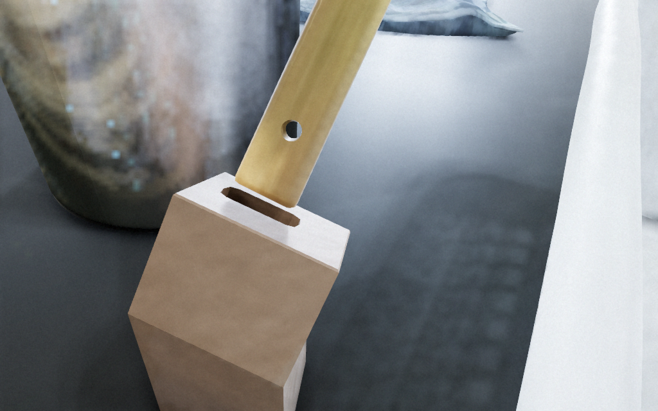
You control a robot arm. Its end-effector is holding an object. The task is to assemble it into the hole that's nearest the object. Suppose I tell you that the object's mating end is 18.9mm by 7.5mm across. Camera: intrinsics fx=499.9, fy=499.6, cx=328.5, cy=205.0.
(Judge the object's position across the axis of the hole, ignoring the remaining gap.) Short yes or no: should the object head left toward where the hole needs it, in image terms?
No
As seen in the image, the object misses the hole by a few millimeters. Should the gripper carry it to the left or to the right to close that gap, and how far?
To the right, 1 mm
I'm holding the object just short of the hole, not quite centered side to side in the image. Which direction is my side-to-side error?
Leftward.
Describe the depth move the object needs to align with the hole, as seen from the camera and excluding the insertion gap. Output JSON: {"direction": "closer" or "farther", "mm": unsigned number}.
{"direction": "farther", "mm": 4}
